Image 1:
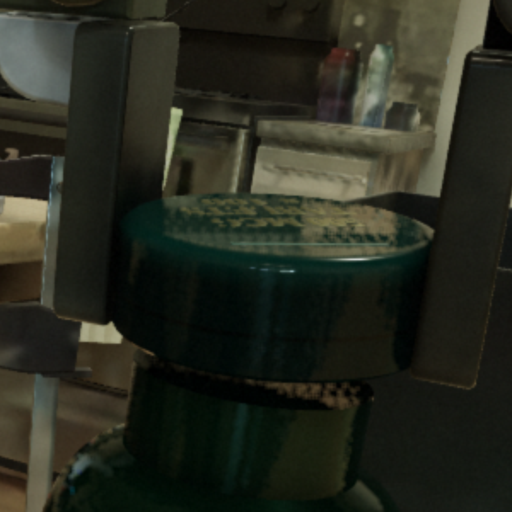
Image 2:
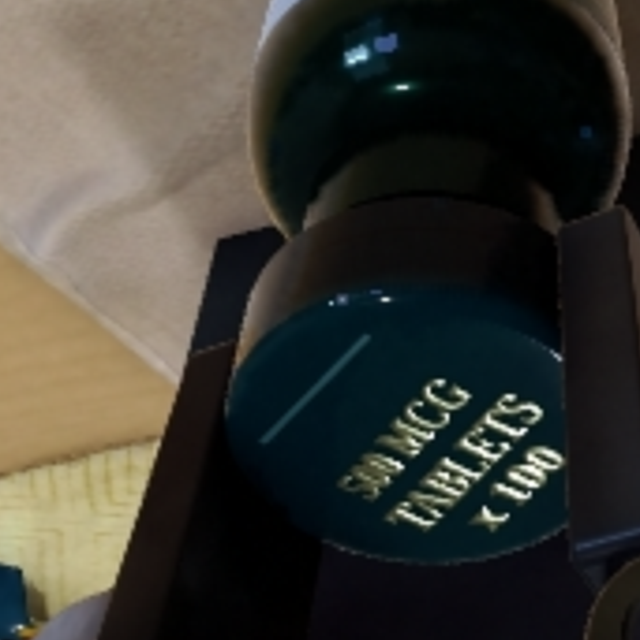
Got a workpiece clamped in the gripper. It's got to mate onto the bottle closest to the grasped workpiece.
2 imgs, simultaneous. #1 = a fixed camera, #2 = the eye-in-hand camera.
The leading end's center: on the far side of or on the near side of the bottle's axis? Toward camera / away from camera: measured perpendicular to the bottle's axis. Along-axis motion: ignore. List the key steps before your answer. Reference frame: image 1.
Image 1: leading end at [267, 329], bottle at [252, 371]
Image 2: leading end at [429, 337], bottle at [431, 288]
Let g be the gap along the axis, d the offset away from image 1's camera, and s the offset to the right in image 1
s ≈ 1.0 mm
In image 1 it looks 5.6 mm out along the axis: 0.97 g + 0.25 d = 5.6
In image 2 it looks 0.0 mm across the axis (right is positive): 0.62 d - 0.79 s = 0.0
Solving: g = 5.4 mm, d = 1.3 mm
So: Far side
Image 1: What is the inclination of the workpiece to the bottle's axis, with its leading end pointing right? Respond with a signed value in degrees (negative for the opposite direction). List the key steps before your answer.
Leading end at [267, 329]
10 mm back along its center line: [274, 253]
If it were straight, that would be at [280, 253]
The difference has a component of 5.4 px left
At about 8.15 px/mm, that's 5.4 / 8.15 = 0.7 mm
Its back end leans asin(0.7 / 10) = 4° that way, so its leading end points right
So: 4
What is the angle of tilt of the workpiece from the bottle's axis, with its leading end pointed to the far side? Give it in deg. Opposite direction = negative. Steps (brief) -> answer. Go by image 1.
Leading end at [267, 329]
10 mm back along its center line: [274, 253]
If it were straight, that would be at [280, 253]
The difference has a component of 1.1 px to the near side
At about 1.15 px/mm, that's 1.1 / 1.15 = 1.0 mm
Its back end leans asin(1.0 / 10) = 6° that way, so its leading end points to the far side
So: 6
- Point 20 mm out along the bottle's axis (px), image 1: [277, 217]
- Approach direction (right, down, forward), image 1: [-0.11, 0.96, 0.24]
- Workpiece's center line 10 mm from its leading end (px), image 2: [425, 411]
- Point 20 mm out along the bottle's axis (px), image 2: [424, 449]
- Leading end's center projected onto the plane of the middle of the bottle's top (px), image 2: [431, 298]
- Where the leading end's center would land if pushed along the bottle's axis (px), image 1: [260, 370]
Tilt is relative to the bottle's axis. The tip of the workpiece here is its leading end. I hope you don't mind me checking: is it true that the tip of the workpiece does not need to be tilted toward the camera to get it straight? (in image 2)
No
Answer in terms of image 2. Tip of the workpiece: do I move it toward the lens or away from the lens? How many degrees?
Toward the lens, 7°
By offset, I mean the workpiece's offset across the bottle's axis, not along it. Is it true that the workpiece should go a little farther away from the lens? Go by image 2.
No
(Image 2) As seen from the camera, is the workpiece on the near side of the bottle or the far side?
far
